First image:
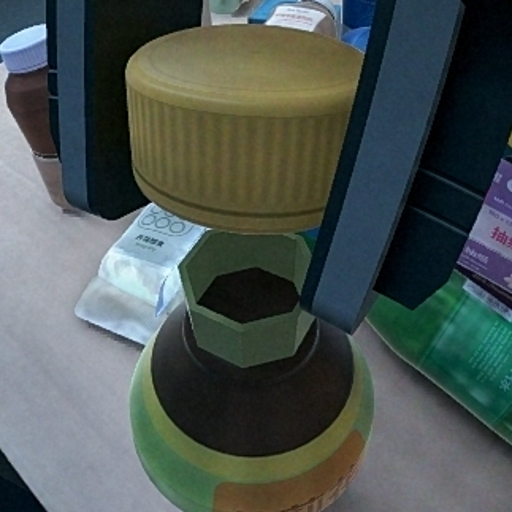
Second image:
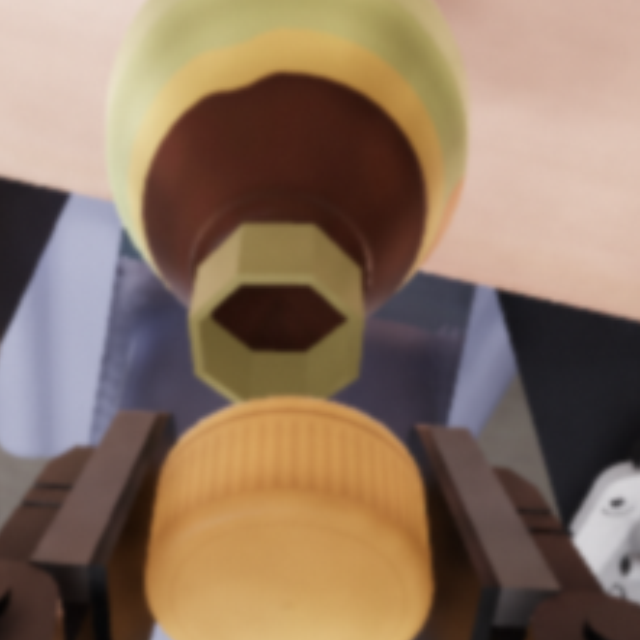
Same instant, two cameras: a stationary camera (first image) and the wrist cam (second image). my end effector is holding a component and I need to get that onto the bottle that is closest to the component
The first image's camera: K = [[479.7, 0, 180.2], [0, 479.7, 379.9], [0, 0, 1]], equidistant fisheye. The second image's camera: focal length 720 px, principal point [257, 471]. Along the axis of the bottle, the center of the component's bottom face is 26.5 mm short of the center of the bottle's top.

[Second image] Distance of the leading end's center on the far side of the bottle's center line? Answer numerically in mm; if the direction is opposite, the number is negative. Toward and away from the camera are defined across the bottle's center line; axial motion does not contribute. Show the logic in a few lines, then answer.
The second image: leading end at [289, 500], bottle at [275, 348]
The first image: leading end at [252, 165], bottle at [248, 270]
Let g be the gap along the axis, d the offset away from the second image's camera, and s the offset to the right in the second image
s ≈ 2.7 mm
In the second image it looks 17.9 mm out along the axis: 0.62 g + 0.78 d - 0.02 s = 17.9
In the first image it looks 14.4 mm out along the axis: 0.63 g - 0.65 d - 0.42 s = 14.4
Solving: g = 26.6 mm, d = 1.9 mm
Answer: 1.9
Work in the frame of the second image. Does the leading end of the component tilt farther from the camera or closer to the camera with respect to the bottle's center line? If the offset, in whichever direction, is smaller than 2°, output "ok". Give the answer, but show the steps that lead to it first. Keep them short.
If it were straight, the component would be seen about 50° from end-on
It's seen about 43° from end-on
Its rear end leans 50 - 43 = 7° closer to the camera, so its leading end points farther from the camera
Answer: farther
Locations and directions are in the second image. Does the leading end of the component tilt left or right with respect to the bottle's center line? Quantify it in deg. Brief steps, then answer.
Leading end at [289, 500]
10 mm back along its center line: [287, 561]
If it were straight, that would be at [287, 568]
The difference has a component of 0.0 px right
At about 8.94 px/mm, that's 0.0 / 8.94 = 0.0 mm
Its rear end leans asin(0.0 / 10) = 0° that way
Answer: 0°
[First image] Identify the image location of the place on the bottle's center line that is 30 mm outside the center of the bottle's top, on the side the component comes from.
[240, 132]
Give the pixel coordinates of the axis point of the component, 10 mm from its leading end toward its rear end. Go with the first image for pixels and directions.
[254, 99]
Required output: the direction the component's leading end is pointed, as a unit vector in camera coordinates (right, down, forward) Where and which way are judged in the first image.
[0.07, 0.54, 0.84]
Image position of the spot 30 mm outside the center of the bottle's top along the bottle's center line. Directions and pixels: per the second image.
[265, 512]
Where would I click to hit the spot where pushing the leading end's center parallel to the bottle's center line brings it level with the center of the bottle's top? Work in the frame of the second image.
[293, 359]
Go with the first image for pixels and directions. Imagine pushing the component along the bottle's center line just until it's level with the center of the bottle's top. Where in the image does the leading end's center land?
[256, 282]
